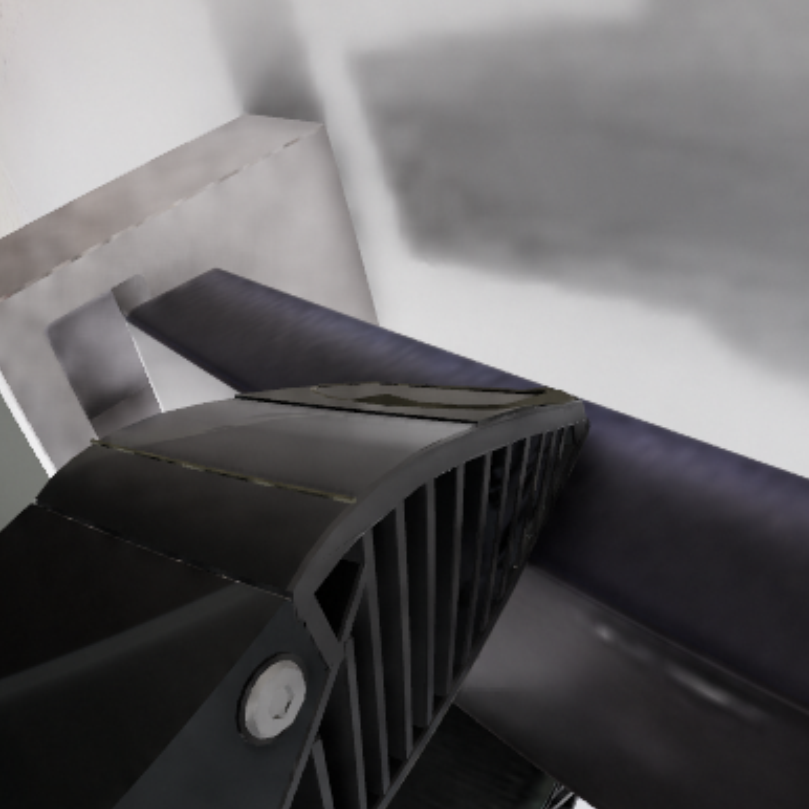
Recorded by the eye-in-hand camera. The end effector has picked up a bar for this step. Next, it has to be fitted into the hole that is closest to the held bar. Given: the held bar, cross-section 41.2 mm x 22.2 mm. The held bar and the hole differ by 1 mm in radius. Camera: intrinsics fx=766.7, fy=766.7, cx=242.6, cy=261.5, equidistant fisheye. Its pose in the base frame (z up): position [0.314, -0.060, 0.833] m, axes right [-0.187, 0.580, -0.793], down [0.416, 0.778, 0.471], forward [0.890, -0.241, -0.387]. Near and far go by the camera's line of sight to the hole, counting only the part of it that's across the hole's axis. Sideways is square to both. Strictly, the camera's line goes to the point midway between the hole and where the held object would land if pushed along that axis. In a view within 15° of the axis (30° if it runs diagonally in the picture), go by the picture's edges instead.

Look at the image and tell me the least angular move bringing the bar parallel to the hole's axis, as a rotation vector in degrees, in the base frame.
[-1, -1, -5]

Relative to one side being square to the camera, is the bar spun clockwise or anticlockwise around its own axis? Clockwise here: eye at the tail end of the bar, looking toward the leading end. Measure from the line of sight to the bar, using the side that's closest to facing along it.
clockwise

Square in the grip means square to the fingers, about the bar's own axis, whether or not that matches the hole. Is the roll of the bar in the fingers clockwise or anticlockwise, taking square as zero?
clockwise

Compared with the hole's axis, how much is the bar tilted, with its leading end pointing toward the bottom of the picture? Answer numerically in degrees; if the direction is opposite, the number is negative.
0.7

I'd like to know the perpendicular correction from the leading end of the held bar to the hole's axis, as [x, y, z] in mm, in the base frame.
[0.4, 0.5, 11.2]

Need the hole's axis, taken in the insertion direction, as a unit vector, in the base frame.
[0.73, -0.68, 0.00]

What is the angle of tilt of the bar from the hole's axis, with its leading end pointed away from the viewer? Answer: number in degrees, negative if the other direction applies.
5.5

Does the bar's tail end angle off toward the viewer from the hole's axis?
yes

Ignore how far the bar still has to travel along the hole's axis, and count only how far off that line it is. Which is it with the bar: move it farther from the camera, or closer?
Move it closer to the camera, 4 mm.

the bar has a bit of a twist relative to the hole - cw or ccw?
cw

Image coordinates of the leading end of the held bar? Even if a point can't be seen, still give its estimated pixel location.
(202, 375)

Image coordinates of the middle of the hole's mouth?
(130, 381)

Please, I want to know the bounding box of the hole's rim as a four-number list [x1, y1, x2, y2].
[41, 271, 206, 481]

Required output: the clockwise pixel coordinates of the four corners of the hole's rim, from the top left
(41, 328), (141, 271), (206, 426), (121, 481)

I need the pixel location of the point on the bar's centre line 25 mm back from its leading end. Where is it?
(263, 415)

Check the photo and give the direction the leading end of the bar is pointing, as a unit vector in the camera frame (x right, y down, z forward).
[-0.48, -0.16, 0.86]

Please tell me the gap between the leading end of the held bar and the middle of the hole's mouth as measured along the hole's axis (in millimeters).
14

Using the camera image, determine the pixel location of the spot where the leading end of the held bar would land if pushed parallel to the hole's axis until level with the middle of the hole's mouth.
(171, 353)

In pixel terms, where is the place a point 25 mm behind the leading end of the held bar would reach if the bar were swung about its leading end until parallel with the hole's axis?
(270, 422)
